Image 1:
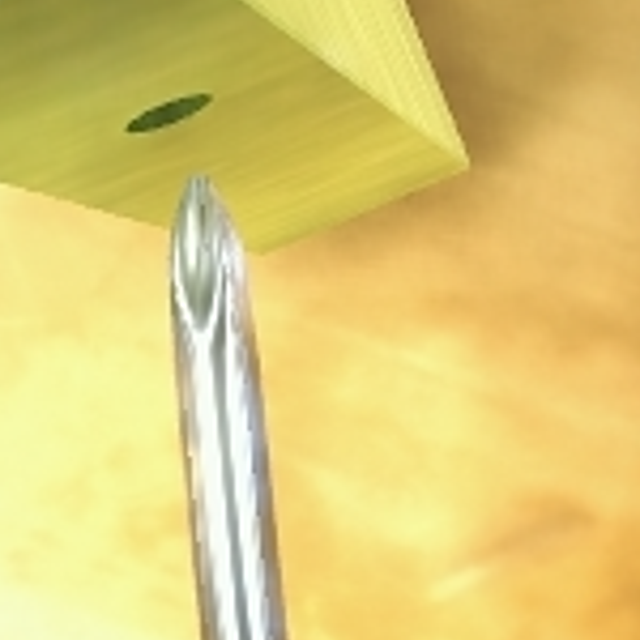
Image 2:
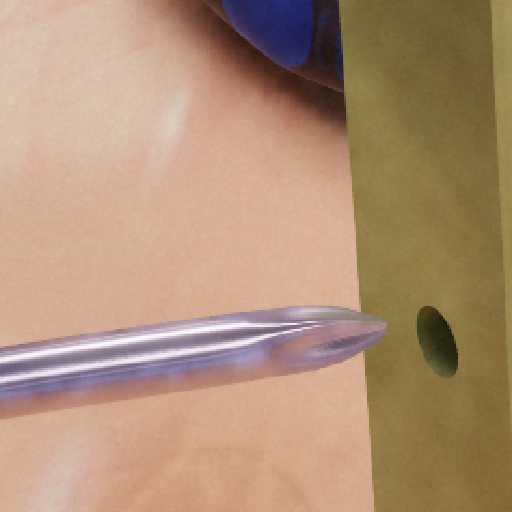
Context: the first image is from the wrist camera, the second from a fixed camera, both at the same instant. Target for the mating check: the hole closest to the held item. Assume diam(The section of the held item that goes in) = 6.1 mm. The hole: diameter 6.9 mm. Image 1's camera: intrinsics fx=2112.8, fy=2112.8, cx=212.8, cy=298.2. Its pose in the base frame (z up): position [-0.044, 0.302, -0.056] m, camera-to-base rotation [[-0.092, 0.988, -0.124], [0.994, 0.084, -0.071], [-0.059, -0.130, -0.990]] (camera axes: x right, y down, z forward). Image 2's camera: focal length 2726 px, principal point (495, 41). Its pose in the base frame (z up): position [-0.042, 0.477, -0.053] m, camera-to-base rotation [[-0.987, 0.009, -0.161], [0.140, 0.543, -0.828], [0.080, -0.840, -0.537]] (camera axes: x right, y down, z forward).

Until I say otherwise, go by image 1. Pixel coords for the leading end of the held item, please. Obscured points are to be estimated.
(199, 177)

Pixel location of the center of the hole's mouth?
(168, 113)

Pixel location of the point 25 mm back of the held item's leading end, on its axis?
(233, 527)

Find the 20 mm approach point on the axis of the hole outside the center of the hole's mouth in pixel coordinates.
(265, 365)

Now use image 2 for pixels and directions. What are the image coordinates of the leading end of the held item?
(384, 326)

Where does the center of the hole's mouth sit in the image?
(437, 342)

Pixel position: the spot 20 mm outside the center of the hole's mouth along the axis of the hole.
(244, 412)

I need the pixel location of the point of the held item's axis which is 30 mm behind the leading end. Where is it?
(47, 376)

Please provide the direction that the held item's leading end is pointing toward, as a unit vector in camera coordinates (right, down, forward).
[0.94, -0.11, 0.32]

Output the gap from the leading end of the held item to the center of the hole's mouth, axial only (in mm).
6.1 mm

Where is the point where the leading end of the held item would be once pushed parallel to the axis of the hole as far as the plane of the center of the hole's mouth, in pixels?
(442, 306)

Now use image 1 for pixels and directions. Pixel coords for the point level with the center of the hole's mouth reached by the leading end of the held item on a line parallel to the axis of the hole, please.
(168, 98)

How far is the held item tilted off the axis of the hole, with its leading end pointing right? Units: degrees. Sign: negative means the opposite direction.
15.2

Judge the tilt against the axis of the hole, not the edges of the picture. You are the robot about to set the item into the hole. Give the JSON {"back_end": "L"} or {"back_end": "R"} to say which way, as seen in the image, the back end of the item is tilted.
{"back_end": "L"}

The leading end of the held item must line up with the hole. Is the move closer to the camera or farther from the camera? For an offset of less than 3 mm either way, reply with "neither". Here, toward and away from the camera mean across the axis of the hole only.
Farther

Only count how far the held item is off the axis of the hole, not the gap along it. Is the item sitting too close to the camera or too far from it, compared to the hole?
Too close
